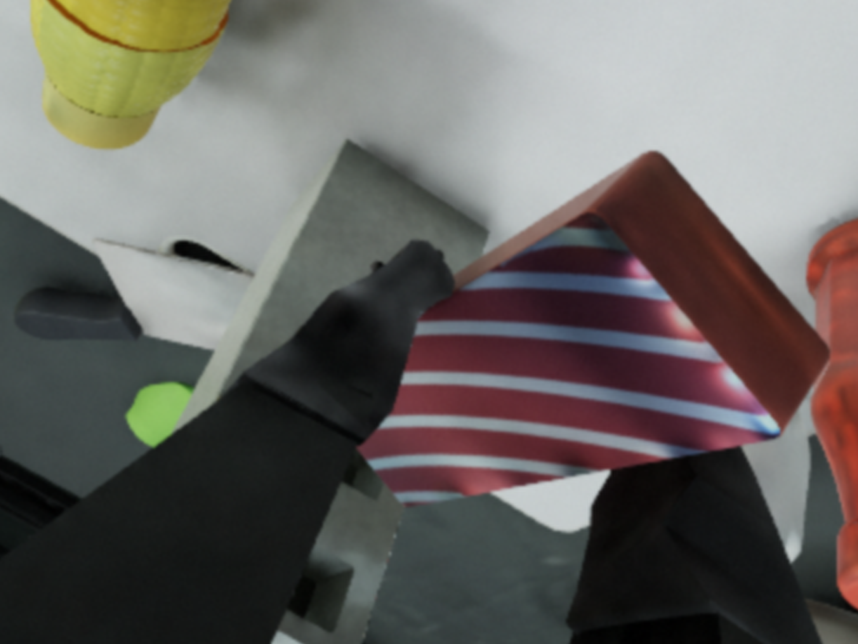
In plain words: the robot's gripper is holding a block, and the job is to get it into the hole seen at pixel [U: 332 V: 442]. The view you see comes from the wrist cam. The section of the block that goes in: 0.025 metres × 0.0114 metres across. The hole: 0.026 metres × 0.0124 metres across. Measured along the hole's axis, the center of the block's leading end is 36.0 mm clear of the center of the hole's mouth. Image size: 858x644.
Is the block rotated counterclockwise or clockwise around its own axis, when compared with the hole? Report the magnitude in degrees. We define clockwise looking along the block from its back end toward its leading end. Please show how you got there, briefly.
Across its leading end, its midline runs from (327, 361) to (427, 484)
Matched to the hole, that would run from (310, 383) to (442, 460)
So it's rolled about 22° clockwise
Answer: clockwise, 22°

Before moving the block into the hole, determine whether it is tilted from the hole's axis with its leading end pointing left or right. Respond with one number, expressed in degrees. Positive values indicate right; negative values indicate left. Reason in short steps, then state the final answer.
Leading end at (377, 422)
50 mm back along its center line: (553, 351)
If it were straight, that would be at (576, 292)
The difference has a component of 28.7 px left
At about 7.23 px/mm, that's 28.7 / 7.23 = 4.0 mm
Its back end leans asin(4.0 / 50) = 5° that way, so its leading end points right
Answer: 5

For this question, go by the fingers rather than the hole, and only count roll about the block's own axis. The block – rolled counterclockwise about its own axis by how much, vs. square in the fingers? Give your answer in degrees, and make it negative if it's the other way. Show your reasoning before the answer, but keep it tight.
Across its leading end, its midline runs from (327, 361) to (427, 484)
Square in the fingers, that would run from (311, 383) to (442, 460)
So it's rolled about 21° clockwise
Answer: -21

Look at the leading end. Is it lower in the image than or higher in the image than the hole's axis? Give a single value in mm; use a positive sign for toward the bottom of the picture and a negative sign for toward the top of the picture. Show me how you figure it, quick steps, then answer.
Leading end at (377, 422), hole at (332, 442)
Gap along the axis ≈ 36.0 mm
Pushed straight in, it lands at (287, 480)
Its miss has a component of 45.2 px toward the bottom of the picture
Scale that way ≈ 5.17 px/mm
Offset = 45.2 / 5.17 = 8.7 mm
Answer: 8.7

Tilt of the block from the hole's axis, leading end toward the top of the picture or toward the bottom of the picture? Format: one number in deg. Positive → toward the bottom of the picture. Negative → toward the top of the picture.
-9

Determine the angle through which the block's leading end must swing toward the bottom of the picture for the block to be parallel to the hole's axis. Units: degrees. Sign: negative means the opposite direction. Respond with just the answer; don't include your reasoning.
9

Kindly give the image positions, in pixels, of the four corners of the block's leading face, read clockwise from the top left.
(302, 384), (351, 339), (450, 459), (404, 509)

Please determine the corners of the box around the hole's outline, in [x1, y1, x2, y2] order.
[264, 383, 395, 502]

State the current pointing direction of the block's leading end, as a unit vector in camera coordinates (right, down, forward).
[-0.38, 0.38, 0.85]

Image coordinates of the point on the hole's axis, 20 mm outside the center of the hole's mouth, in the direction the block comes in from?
(380, 410)

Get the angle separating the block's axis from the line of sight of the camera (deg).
25°

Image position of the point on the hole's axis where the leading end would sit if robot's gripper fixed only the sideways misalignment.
(424, 380)
